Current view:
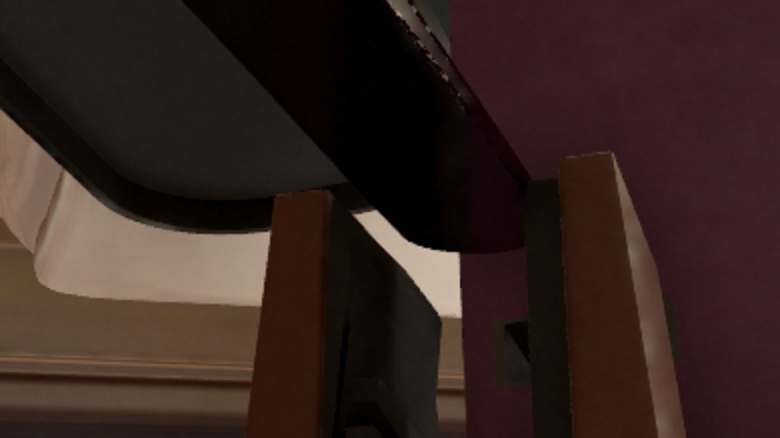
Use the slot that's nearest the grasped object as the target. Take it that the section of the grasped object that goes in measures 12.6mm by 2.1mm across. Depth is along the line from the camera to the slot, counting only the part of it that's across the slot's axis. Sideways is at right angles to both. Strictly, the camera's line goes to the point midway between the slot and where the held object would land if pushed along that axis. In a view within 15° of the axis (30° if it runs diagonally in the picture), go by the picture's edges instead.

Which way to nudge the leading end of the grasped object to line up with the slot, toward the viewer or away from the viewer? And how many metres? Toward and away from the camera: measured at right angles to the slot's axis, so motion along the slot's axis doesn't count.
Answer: 0.0002 m away
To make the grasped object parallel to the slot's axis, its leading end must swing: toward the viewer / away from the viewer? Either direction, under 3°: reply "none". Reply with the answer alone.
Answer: toward
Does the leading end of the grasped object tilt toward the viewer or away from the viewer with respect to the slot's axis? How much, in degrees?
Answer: 6° away
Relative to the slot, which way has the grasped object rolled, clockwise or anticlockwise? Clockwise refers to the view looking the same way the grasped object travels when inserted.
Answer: clockwise
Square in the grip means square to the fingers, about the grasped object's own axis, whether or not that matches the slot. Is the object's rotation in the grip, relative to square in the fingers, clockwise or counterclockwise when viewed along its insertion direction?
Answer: Clockwise
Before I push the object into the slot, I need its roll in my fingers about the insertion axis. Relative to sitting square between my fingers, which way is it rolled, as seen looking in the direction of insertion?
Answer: Clockwise
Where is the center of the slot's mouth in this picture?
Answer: (584, 342)
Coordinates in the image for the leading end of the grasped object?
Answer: (491, 241)
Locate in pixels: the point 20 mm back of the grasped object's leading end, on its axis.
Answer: (434, 169)
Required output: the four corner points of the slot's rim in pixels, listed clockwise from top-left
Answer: (502, 323), (661, 300), (668, 361), (506, 383)
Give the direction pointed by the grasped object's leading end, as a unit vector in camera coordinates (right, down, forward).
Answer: [0.17, 0.41, 0.90]
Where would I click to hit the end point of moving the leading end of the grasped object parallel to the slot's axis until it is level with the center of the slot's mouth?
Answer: (562, 357)
